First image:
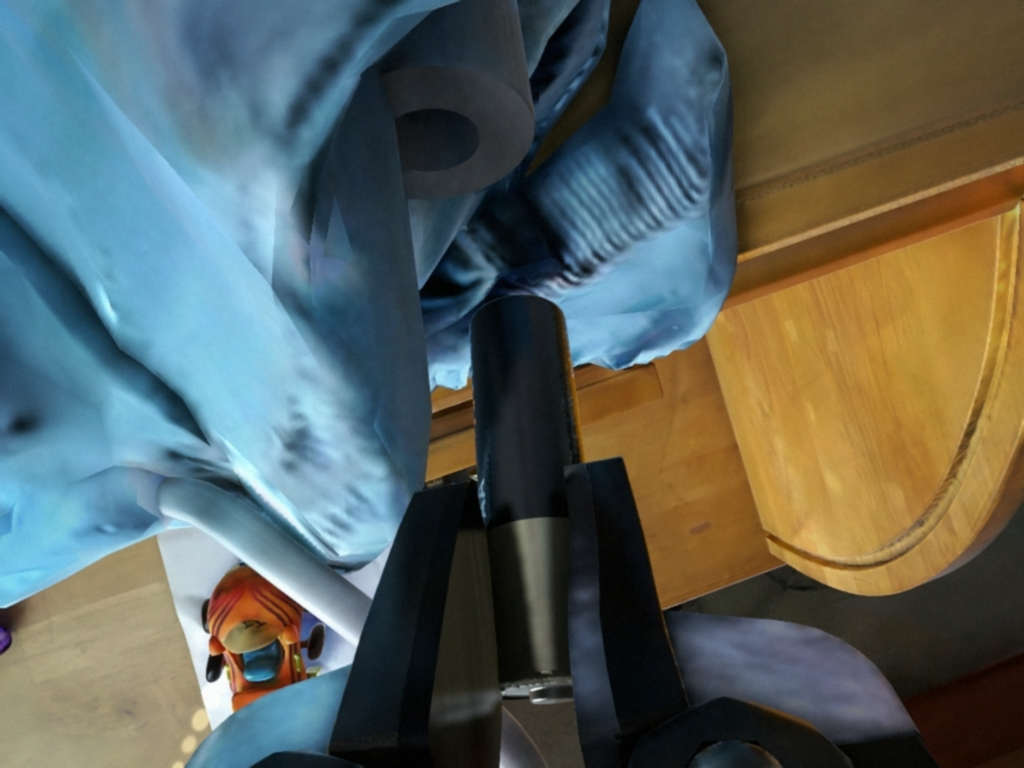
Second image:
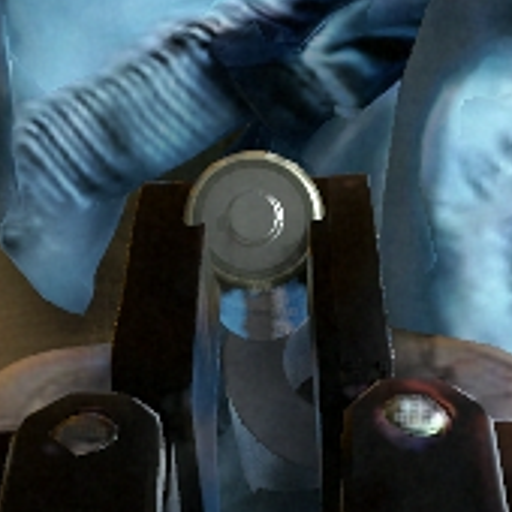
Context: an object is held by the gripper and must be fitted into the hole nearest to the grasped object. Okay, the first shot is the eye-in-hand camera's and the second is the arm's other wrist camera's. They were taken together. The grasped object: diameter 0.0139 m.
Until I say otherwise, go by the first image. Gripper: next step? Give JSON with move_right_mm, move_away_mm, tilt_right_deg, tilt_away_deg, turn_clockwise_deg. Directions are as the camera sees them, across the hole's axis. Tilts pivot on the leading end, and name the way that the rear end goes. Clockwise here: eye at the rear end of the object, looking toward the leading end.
{"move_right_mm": -9.8, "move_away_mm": 2.3, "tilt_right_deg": 2, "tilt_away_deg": 13, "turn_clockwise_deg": 0}
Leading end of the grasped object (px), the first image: [517, 320]
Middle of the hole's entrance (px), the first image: [430, 142]
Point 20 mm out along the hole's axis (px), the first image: [442, 254]
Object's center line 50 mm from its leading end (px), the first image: [553, 701]
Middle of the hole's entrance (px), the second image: [337, 359]
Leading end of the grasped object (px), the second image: [261, 286]
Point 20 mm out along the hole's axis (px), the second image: [338, 311]
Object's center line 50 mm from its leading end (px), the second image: [253, 216]
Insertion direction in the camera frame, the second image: [0.07, 0.48, 0.88]
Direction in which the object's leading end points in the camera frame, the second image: [0.06, 0.26, 0.96]
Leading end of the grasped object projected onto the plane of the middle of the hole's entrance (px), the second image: [270, 368]
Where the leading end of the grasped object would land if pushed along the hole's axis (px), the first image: [491, 126]

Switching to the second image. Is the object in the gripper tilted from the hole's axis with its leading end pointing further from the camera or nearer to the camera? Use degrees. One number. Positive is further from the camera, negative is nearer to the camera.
14

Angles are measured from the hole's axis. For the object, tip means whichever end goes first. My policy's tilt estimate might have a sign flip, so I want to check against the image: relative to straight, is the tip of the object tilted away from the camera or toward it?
The tip is tilted away from the camera.

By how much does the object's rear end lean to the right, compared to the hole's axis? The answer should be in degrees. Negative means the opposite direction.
1

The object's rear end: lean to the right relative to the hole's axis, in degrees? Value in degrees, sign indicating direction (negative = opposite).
1
